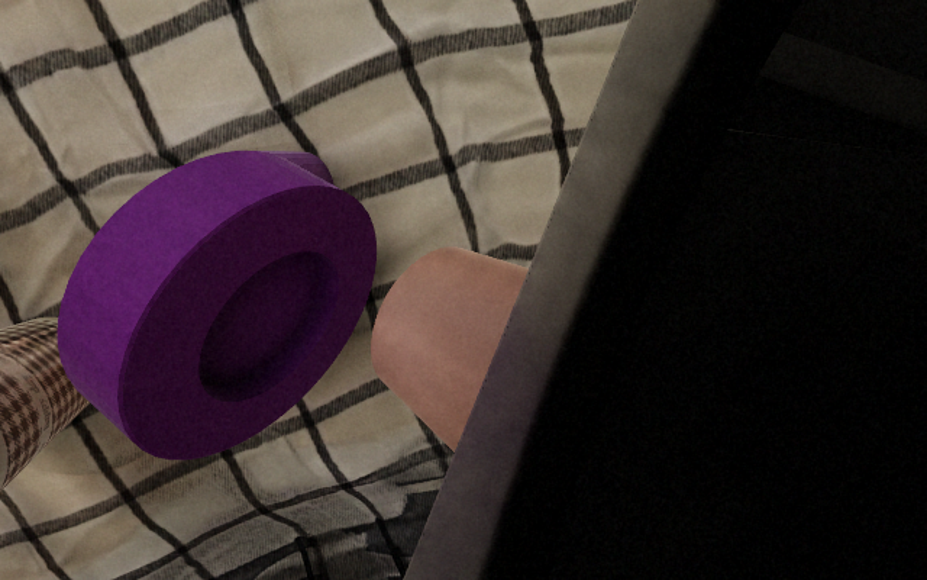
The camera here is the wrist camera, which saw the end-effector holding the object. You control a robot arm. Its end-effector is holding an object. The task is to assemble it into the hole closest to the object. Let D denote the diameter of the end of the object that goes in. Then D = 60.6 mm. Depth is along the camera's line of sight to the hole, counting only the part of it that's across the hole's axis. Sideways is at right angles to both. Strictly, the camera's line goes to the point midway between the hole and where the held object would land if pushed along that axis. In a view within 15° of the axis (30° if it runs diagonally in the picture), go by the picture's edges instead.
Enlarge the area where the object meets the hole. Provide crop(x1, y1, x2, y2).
crop(170, 0, 610, 440)
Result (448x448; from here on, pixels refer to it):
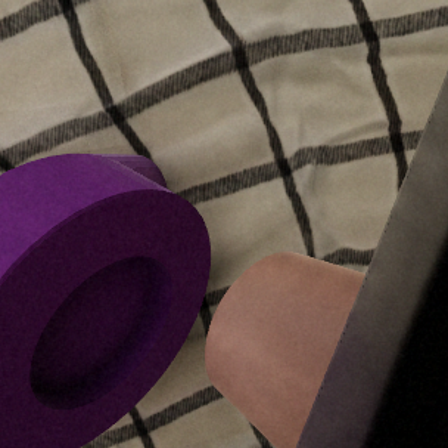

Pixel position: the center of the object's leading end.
x=264, y=324

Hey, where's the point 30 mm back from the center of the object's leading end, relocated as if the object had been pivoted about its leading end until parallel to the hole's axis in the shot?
x=331, y=365

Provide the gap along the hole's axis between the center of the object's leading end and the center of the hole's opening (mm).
41.0 mm

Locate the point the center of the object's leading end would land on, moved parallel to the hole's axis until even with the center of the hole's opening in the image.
x=182, y=273

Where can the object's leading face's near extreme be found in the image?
x=223, y=289

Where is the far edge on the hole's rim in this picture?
x=149, y=352

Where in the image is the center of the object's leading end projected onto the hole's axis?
x=196, y=396

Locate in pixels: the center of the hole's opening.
x=110, y=334

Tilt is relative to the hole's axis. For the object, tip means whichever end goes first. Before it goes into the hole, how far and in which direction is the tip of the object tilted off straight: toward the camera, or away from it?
17° away from the camera

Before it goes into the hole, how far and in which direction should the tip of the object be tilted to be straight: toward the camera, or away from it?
17° toward the camera

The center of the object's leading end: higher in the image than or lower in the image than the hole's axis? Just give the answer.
Higher

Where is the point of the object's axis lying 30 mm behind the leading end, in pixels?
x=325, y=359

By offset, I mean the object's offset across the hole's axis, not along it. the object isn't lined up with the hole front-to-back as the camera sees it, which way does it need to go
forward, toward the camera
